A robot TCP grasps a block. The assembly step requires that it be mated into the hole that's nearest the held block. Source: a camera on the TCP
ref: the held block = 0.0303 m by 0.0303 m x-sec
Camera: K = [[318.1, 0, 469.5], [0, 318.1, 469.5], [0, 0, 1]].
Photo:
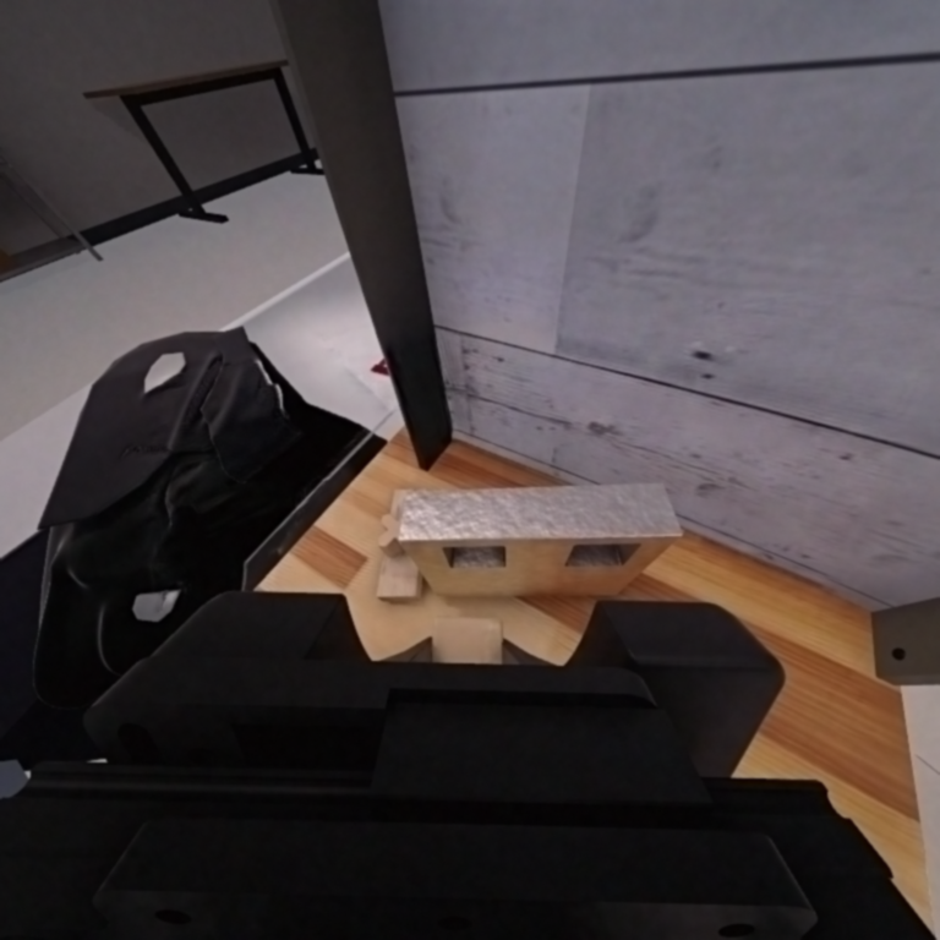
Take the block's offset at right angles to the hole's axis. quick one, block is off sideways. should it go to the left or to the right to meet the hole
to the right
